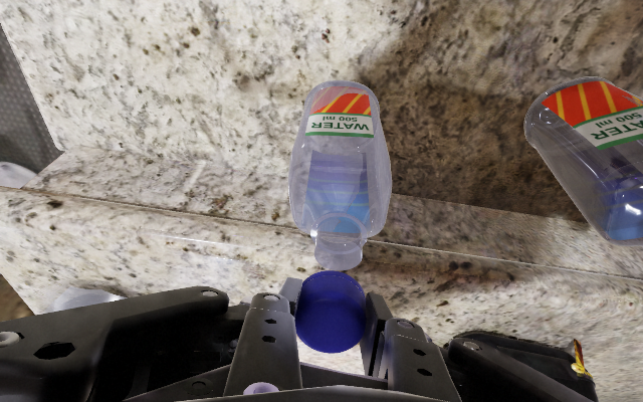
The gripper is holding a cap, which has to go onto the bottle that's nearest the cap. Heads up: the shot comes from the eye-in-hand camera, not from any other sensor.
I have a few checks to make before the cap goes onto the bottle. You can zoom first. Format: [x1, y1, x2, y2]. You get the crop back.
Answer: [240, 200, 420, 380]
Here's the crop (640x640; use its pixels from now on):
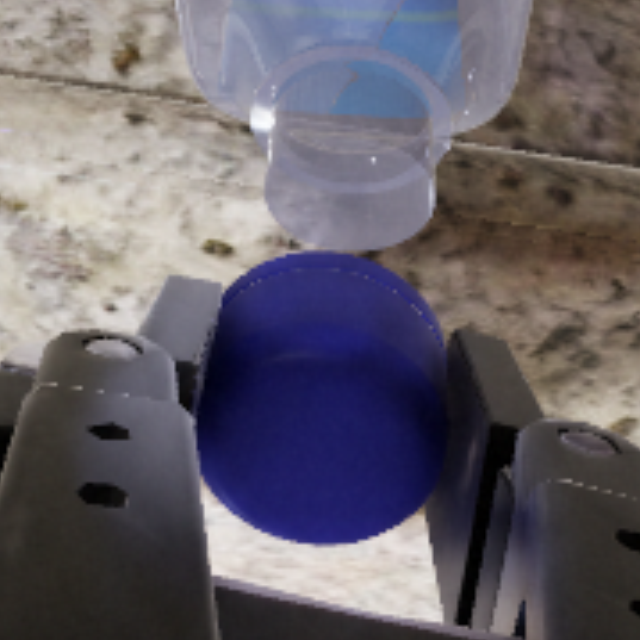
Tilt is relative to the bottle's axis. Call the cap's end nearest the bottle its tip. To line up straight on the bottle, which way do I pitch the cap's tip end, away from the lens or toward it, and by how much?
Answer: Toward the lens, 21.1°
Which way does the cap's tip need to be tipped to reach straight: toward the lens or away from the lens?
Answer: Toward the lens, by 21.1°.
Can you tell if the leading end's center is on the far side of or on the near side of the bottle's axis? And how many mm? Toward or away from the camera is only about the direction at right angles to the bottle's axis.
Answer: 2 mm to the near side
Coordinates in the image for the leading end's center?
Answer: (324, 354)
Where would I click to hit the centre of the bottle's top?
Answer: (349, 197)
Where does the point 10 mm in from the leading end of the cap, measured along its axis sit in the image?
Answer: (319, 405)
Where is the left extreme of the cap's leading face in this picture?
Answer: (204, 345)
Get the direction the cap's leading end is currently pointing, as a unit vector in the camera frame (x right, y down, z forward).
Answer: [0.09, -0.33, 0.94]
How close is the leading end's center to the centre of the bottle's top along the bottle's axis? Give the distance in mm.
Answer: 28 mm
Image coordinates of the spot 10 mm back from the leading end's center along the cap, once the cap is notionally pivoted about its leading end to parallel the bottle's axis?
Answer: (321, 426)
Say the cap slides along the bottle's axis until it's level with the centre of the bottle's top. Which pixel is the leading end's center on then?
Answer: (332, 185)
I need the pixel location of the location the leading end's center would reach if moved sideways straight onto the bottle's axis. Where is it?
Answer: (343, 366)
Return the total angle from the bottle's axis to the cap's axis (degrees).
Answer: 21.2
